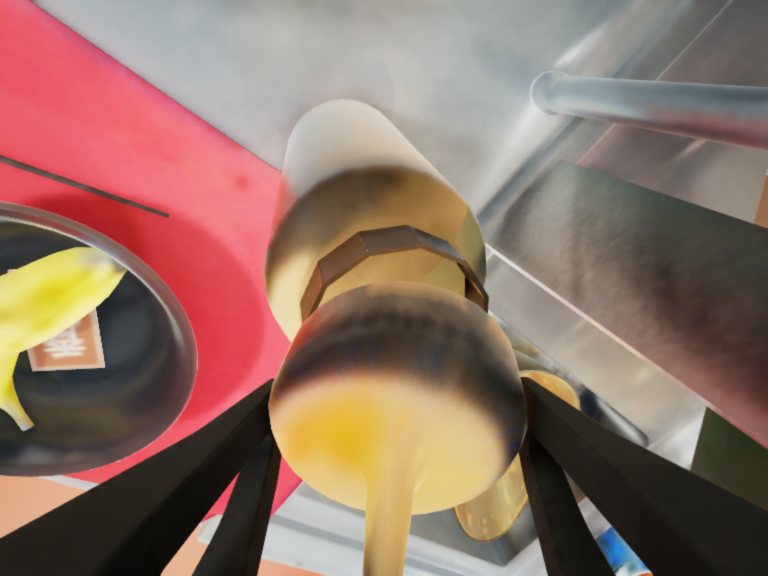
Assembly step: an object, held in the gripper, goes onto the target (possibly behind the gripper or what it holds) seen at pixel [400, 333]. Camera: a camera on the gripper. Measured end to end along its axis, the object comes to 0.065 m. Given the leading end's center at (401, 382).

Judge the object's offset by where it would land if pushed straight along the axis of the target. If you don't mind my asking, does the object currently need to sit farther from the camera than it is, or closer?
closer

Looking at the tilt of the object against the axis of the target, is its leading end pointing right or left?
right

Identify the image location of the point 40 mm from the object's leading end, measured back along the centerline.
(400, 524)

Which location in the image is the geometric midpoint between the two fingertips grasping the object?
(399, 395)

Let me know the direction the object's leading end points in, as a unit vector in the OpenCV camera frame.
[0.04, -0.47, 0.88]

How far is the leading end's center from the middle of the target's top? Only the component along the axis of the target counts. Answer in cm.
1.29 cm

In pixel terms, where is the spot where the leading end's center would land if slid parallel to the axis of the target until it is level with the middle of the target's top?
(390, 354)

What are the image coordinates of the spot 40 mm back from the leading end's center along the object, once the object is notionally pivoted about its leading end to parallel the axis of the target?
(454, 519)
